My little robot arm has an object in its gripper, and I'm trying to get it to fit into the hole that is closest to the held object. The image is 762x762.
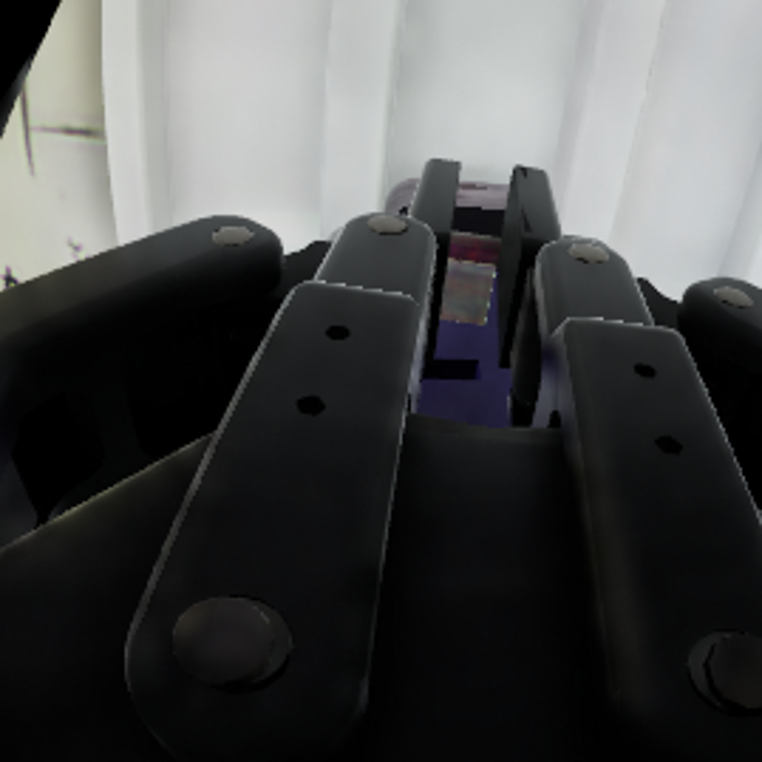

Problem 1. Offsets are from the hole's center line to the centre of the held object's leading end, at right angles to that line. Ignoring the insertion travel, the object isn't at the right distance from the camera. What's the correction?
Bring it closer to the camera.

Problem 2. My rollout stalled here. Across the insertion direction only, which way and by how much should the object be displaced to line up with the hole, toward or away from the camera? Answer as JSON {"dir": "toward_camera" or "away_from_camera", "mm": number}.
{"dir": "toward_camera", "mm": 2.5}

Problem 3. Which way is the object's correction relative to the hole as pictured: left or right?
Left
